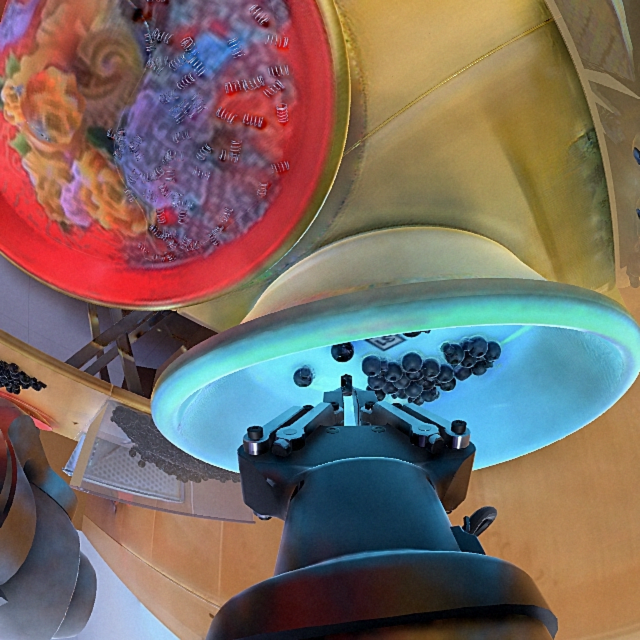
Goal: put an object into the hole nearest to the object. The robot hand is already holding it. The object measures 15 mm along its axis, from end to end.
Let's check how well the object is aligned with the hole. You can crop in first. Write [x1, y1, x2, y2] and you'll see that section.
[290, 340, 390, 440]
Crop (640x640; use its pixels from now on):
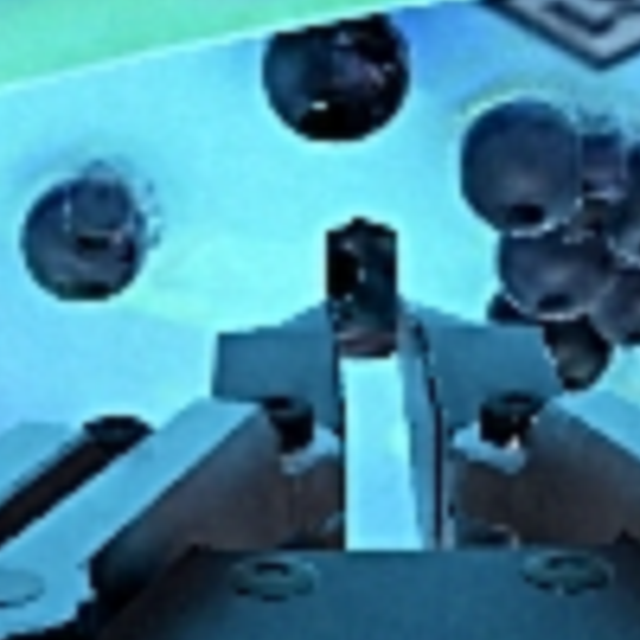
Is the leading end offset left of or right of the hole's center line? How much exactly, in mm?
right, 2.0 mm
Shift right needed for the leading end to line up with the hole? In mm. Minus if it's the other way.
-2.0
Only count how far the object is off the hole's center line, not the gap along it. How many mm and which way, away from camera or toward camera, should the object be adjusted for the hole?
2.4 mm away from the camera.
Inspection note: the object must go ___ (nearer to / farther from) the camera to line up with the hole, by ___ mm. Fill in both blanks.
Farther from, 2.4 mm
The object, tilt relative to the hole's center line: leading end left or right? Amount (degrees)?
0°
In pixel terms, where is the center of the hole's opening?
(338, 120)
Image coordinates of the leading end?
(360, 221)
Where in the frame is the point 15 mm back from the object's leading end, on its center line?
(364, 343)
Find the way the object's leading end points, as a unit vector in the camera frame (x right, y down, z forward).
[0.01, -0.81, 0.59]
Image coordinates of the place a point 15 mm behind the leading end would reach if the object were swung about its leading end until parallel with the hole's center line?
(365, 342)
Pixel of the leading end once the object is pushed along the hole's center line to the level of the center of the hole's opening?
(355, 109)
